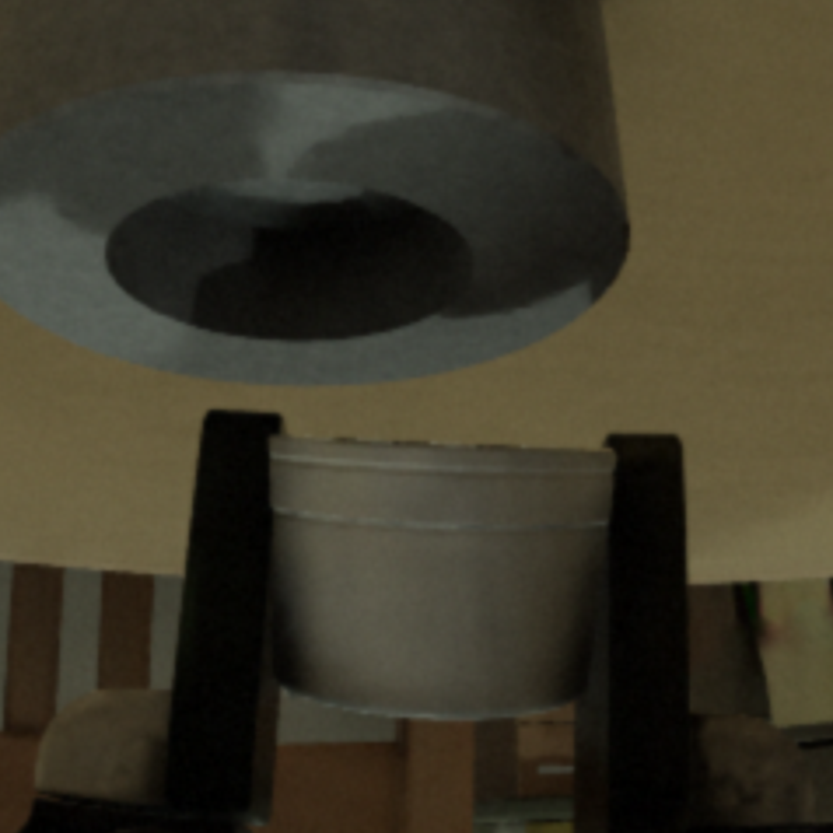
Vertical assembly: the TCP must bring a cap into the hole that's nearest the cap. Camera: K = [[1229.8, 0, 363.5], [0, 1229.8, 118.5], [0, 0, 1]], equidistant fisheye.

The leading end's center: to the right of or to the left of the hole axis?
Right
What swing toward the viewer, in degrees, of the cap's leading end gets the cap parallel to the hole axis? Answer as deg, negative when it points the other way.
-18
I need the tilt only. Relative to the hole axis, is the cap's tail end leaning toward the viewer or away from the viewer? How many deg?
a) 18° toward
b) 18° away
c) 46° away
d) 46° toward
b
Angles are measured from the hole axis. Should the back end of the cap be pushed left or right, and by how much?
Right, 3°
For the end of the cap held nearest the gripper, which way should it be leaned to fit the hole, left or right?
right
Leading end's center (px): (442, 443)
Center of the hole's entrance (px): (289, 271)
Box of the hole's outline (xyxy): [105, 178, 473, 341]
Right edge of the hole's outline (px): (473, 271)
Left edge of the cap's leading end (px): (266, 434)
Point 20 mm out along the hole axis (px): (283, 468)
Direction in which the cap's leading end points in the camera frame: [0.05, -0.97, 0.25]
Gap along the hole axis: 16.9 mm
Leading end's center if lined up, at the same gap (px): (284, 436)
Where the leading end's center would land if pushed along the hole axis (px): (437, 281)
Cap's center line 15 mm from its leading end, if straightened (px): (445, 600)
